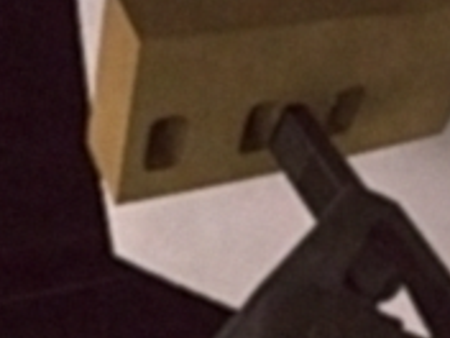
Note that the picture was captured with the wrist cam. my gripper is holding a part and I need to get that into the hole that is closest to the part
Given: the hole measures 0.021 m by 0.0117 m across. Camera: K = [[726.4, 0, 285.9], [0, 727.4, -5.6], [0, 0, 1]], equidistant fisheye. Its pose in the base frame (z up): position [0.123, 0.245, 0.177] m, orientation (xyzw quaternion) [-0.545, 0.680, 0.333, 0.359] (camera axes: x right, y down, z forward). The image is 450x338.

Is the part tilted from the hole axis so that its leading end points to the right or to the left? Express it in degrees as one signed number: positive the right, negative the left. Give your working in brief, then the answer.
Leading end at [284, 123]
50 mm back along its center line: [378, 258]
If it were straight, that would be at [377, 259]
The difference has a component of 1.5 px to the right
At about 4.06 px/mm, that's 1.5 / 4.06 = 0.4 mm
Its tail end leans asin(0.4 / 50) = 0° that way
Final answer: 0
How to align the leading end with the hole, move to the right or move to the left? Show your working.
Leading end at [284, 123], hole at [260, 127]
Gap along the axis ≈ 0.2 mm
Pushed straight in, it lands at [284, 123]
Its miss has a component of 22.7 px to the right
Scale that way ≈ 3.55 px/mm
Offset = 22.7 / 3.55 = 6.4 mm
Final answer: left
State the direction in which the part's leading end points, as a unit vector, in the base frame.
[0.71, 0.71, 0.01]
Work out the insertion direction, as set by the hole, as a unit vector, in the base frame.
[0.71, 0.70, 0.00]
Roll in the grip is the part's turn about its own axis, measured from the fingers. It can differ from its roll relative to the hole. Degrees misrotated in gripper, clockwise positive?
-11°
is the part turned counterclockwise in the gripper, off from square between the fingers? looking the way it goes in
yes
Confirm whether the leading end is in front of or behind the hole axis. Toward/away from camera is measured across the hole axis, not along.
behind
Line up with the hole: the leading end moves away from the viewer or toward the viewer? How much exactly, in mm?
toward, 4.5 mm
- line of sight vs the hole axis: 54°
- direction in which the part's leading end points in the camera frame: [-0.46, -0.57, 0.68]
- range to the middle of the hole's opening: 20.3 cm
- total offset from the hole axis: 7.8 mm
